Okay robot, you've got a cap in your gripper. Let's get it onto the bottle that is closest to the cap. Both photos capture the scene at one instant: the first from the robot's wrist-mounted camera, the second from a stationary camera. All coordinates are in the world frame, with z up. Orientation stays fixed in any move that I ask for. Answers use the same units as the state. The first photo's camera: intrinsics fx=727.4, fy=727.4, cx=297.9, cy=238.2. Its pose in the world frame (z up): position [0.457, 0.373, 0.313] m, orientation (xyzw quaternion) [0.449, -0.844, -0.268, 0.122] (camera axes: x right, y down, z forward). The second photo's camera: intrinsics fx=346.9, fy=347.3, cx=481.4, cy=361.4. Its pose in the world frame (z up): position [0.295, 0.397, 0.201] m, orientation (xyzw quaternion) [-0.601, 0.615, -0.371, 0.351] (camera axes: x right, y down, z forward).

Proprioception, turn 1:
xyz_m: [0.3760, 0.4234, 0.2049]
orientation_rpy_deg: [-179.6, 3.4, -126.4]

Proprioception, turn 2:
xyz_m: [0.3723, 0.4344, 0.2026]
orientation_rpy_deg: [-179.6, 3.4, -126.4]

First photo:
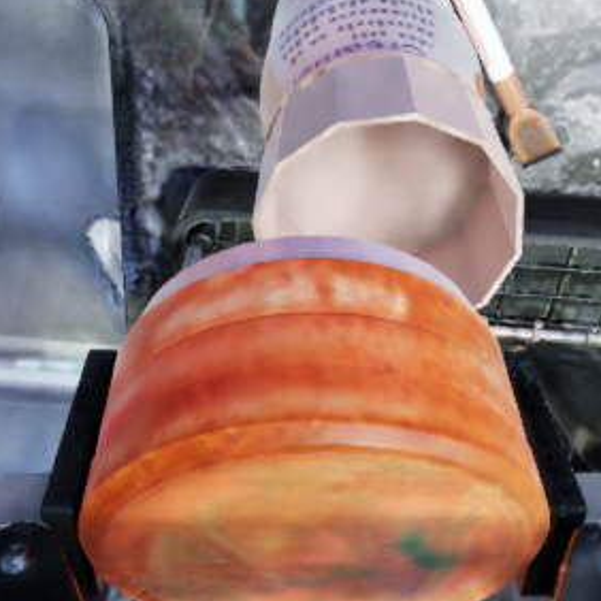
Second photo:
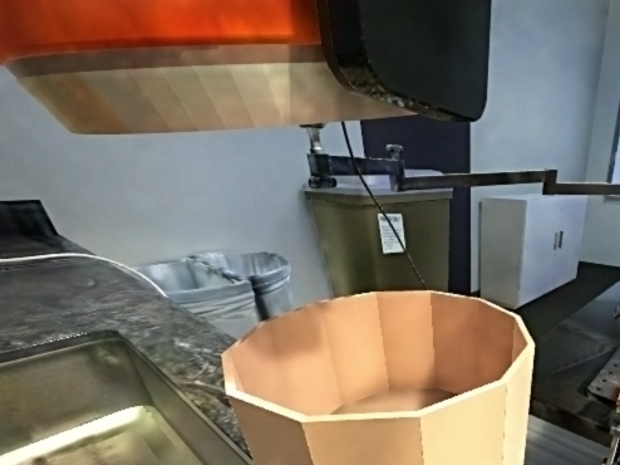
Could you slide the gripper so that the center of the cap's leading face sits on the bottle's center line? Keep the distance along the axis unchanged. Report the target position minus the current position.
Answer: [-0.0100, -0.0150, 0.0000]
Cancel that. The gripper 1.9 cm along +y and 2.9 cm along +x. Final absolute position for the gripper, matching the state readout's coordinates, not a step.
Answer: [0.4013, 0.4534, 0.2026]
